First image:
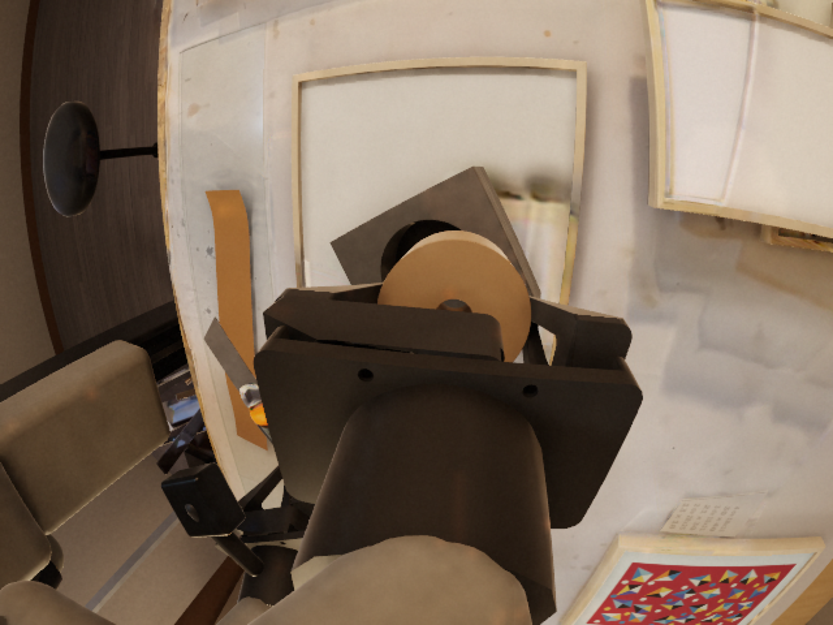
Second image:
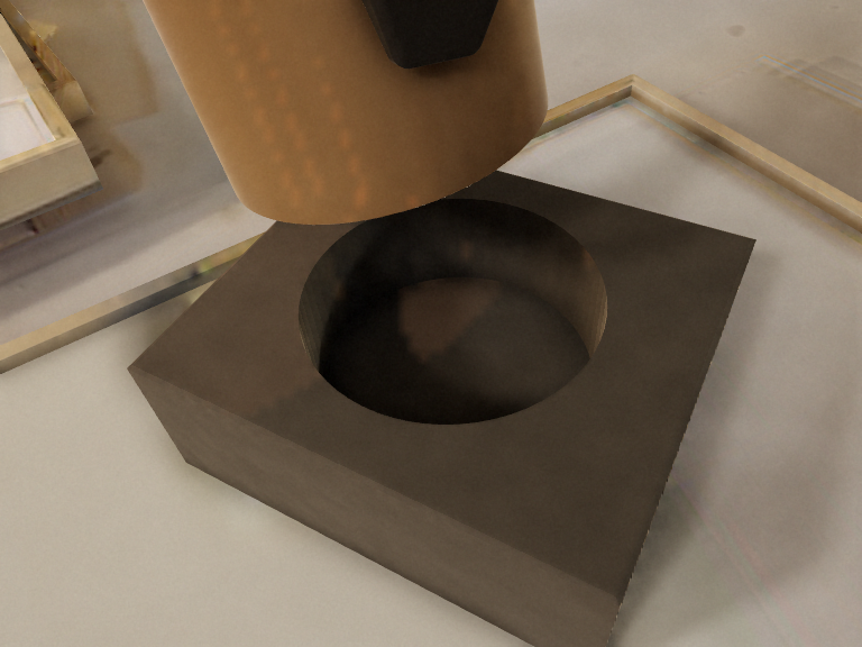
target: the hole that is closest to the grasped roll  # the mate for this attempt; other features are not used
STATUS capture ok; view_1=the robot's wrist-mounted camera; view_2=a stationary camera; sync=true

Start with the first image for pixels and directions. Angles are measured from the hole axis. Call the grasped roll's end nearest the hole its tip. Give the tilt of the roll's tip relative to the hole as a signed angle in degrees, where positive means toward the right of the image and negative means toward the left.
-11.6°
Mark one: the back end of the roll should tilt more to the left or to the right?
left
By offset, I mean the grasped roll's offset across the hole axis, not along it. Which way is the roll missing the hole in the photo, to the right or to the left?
It's missing it to the right.
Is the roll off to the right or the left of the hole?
It's off to the right.
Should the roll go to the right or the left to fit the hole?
It should go to the left.
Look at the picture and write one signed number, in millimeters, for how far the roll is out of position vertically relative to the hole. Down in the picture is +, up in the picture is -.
+1 mm
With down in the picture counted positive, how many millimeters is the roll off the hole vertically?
1 mm
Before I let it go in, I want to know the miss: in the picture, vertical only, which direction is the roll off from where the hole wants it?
Down
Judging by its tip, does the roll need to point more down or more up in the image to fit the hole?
up
